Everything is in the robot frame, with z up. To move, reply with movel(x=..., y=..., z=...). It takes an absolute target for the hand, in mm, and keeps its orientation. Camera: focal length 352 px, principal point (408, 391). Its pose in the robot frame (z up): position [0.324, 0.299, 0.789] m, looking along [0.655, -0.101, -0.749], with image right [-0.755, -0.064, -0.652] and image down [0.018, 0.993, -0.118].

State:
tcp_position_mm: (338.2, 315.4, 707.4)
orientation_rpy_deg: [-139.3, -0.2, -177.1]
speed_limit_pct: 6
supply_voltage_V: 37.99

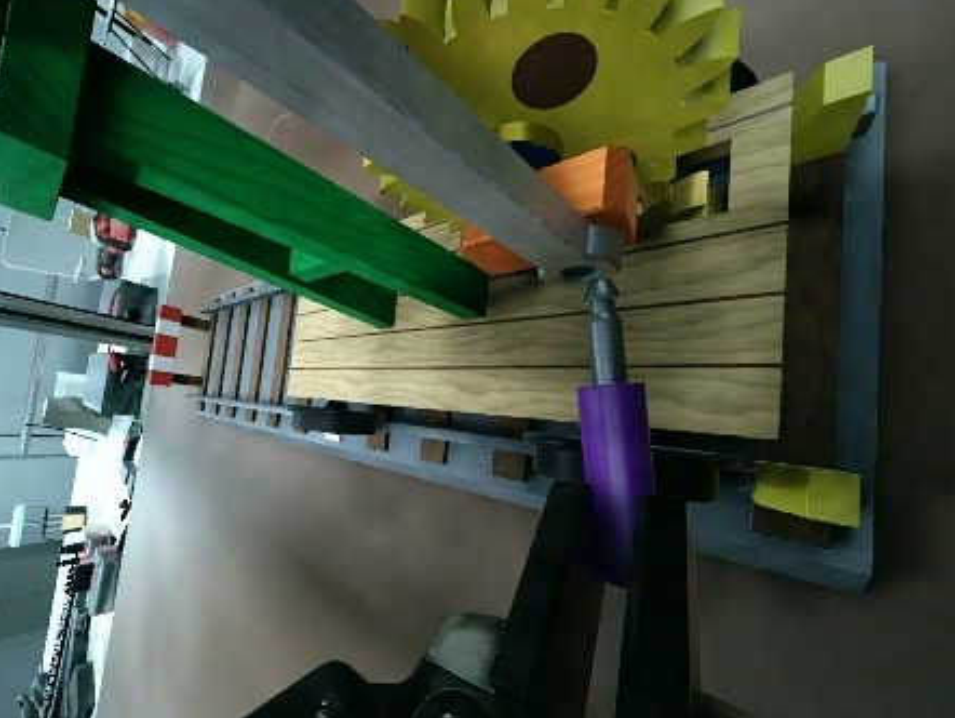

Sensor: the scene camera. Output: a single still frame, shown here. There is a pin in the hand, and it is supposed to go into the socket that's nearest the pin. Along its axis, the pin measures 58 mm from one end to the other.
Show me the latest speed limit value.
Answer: 6%
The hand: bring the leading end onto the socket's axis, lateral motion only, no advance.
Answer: movel(x=342.3, y=315.2, z=707.5)
